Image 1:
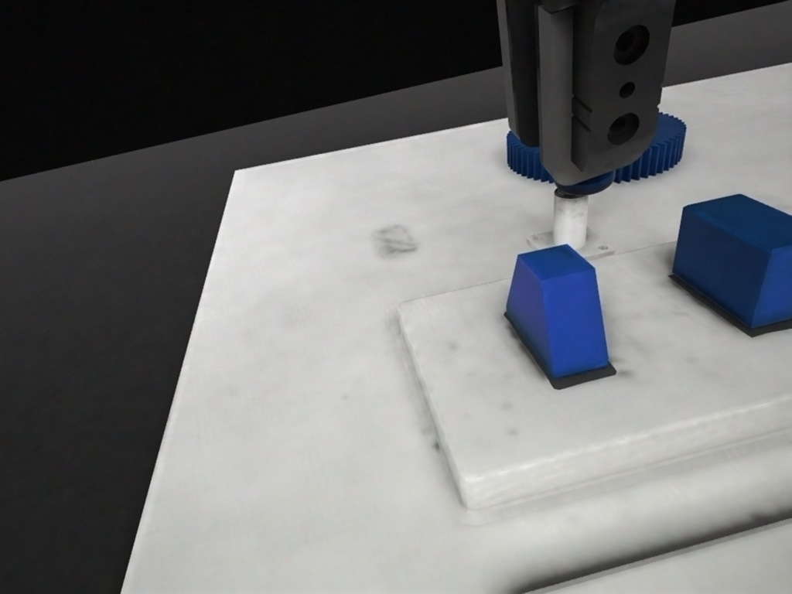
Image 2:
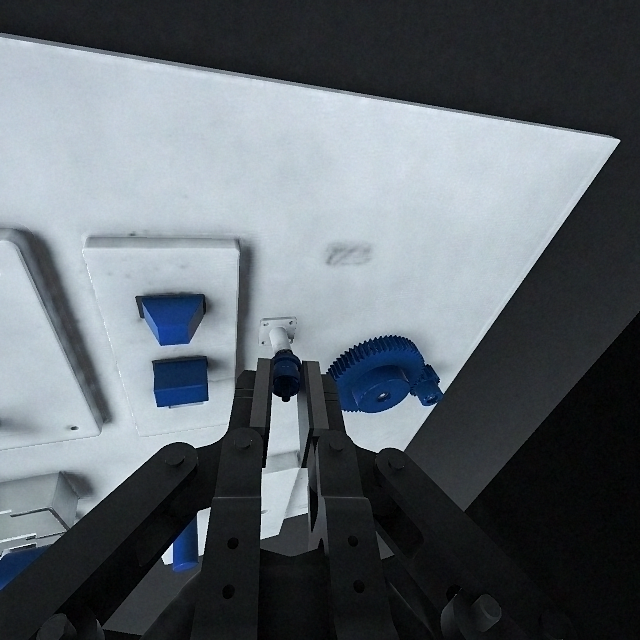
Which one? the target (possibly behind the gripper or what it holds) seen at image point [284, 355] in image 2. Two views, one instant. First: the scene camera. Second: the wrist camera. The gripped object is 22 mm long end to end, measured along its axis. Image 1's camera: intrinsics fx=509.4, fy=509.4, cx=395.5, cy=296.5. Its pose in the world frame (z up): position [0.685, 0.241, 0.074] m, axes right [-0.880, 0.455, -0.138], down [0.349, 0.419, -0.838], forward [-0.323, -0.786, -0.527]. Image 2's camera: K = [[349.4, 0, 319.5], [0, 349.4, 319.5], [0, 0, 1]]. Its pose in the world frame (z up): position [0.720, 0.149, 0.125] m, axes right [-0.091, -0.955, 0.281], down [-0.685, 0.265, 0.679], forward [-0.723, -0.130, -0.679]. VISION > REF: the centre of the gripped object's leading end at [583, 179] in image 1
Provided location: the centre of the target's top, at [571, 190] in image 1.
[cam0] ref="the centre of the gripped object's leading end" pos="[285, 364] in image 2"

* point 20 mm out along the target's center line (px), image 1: [575, 108]
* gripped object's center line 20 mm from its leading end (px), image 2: [285, 396]
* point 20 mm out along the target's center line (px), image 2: [294, 391]
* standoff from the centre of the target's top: 2.1 mm
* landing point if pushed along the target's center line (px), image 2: [284, 360]
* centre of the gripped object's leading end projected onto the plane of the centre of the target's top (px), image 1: [583, 186]
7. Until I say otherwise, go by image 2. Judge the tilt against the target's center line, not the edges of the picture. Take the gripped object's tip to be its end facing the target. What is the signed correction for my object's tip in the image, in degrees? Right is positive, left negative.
-9°
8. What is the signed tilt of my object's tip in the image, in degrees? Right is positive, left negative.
9°
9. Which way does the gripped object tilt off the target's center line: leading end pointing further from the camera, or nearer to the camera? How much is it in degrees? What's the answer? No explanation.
further, 12 deg
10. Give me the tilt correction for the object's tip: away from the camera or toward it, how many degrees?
Toward the camera, 12°
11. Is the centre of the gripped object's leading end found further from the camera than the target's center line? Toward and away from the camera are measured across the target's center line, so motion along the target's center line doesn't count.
yes
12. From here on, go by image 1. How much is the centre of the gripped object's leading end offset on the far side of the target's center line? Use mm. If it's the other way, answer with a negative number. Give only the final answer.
2.0
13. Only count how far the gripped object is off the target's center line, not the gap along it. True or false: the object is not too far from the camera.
False
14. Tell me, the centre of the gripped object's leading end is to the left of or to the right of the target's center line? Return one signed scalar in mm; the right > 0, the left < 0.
2.8
